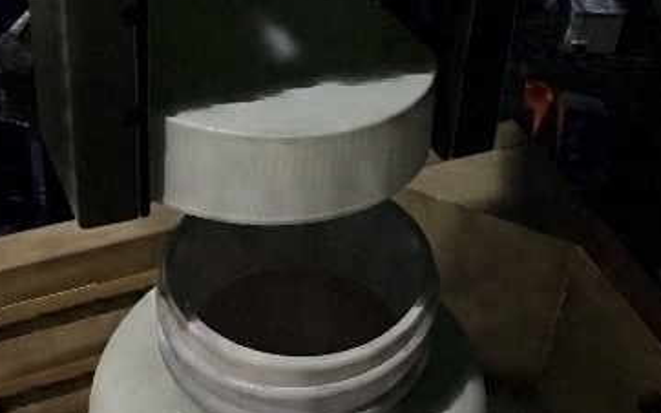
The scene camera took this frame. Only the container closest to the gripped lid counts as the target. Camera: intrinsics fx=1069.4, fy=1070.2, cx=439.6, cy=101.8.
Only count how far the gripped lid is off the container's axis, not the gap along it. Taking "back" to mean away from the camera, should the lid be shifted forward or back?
forward

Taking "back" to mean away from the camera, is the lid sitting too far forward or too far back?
too far back

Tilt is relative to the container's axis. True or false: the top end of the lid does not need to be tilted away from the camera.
True

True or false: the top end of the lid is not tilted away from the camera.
False

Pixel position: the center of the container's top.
(299, 258)

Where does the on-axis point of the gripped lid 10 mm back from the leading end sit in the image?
(270, 56)

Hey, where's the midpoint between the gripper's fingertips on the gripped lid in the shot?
(274, 149)

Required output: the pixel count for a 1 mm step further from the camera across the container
5.6

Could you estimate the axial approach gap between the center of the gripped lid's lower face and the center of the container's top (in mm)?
18

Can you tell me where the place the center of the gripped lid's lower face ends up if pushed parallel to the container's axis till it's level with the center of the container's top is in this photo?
(264, 233)

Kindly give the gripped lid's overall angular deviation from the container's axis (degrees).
7
